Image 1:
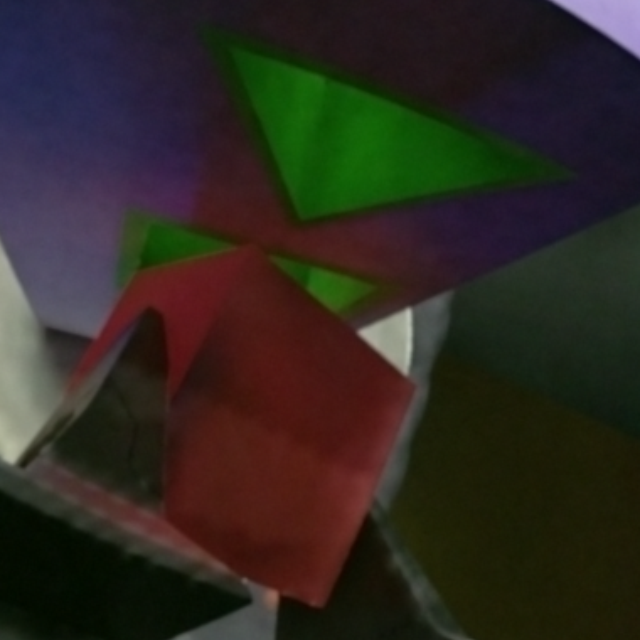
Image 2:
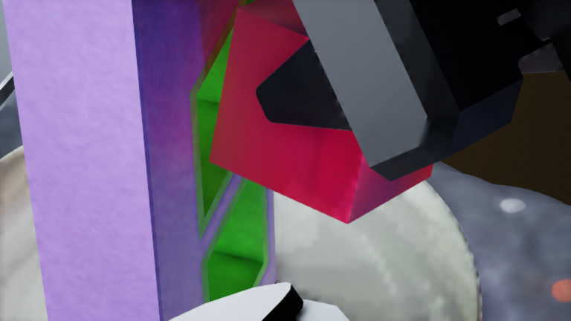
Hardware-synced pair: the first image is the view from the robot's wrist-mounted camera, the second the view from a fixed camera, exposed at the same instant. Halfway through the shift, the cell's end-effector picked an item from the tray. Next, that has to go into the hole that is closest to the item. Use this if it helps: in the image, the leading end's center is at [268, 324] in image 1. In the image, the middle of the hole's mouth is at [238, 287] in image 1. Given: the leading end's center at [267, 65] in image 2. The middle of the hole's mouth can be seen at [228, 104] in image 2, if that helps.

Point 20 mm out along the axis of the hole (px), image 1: [222, 366]
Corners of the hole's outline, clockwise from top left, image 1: [148, 222], [378, 286], [300, 331], [132, 289]
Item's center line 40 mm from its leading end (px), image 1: [185, 490]
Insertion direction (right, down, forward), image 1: [0.18, -0.96, 0.22]
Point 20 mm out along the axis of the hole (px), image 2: [290, 117]
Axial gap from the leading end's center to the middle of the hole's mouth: 11 mm
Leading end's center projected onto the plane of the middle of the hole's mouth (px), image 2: [233, 58]
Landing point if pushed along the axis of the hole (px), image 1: [277, 277]
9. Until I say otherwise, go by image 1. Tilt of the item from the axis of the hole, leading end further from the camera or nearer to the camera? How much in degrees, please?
Further, 4.5 degrees
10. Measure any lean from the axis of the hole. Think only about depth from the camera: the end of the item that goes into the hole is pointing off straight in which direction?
Away from the camera
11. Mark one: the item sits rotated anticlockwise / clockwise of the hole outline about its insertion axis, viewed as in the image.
clockwise
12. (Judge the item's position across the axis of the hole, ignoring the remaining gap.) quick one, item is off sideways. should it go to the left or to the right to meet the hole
to the left
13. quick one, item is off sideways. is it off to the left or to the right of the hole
to the right
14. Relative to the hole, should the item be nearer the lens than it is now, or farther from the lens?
Farther
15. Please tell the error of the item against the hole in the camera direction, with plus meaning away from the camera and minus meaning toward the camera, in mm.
-13 mm
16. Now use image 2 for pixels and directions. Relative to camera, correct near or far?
Far
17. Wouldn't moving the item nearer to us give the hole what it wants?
No
